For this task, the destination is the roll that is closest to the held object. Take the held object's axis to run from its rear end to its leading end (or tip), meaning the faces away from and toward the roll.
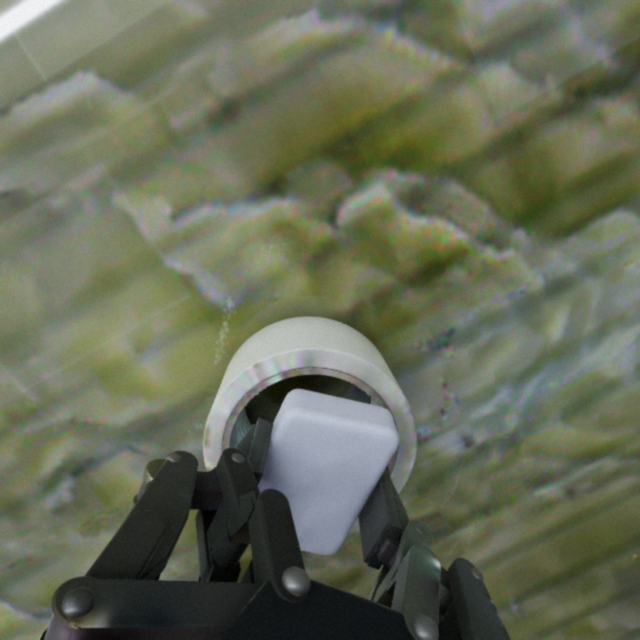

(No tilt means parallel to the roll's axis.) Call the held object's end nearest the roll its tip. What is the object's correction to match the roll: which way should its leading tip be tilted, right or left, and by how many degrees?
Left, 3 degrees
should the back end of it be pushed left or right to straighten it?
right
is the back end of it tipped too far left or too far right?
left
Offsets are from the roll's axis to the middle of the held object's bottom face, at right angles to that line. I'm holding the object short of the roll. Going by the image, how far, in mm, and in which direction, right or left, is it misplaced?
1 mm, right
